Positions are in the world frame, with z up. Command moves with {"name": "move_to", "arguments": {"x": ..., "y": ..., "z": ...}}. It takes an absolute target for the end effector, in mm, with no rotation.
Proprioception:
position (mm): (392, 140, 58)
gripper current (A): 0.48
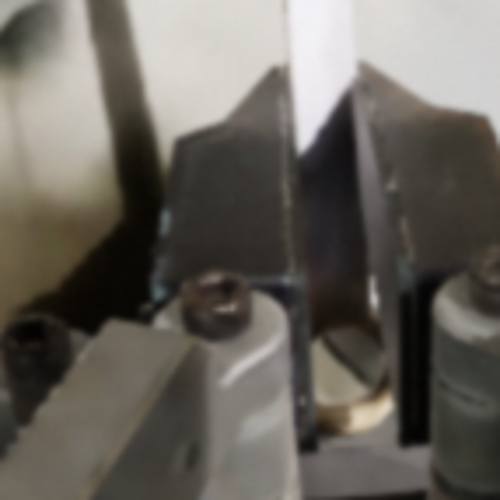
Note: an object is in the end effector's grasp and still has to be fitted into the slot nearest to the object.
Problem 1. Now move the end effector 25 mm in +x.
{"name": "move_to", "arguments": {"x": 417, "y": 140, "z": 58}}
